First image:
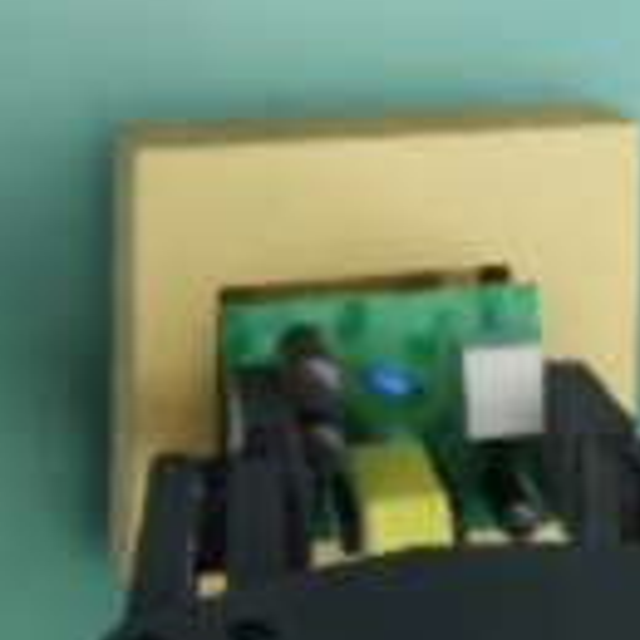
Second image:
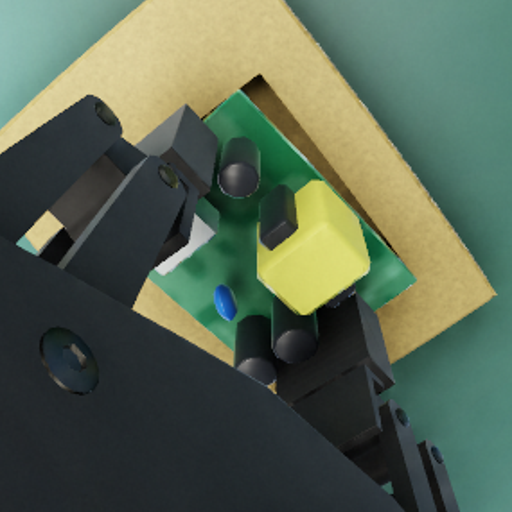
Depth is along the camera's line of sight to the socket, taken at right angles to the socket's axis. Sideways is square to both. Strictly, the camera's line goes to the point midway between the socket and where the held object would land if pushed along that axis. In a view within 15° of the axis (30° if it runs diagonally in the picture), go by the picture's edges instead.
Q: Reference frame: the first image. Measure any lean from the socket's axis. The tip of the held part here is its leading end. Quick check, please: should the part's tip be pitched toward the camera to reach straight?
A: Yes
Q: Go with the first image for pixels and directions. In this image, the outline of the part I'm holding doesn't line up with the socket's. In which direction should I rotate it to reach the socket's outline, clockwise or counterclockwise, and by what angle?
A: Clockwise, 3.8°.
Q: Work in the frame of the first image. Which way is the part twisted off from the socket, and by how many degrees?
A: Counterclockwise, 3.8°
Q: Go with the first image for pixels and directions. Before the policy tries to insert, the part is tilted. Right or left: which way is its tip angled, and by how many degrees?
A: Right, 7.2 degrees
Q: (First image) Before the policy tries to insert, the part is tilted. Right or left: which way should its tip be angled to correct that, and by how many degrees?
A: Left, 7.2 degrees
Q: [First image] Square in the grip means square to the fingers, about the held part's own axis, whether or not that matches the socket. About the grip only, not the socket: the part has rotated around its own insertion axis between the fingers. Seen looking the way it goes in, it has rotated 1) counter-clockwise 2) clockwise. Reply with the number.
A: 1
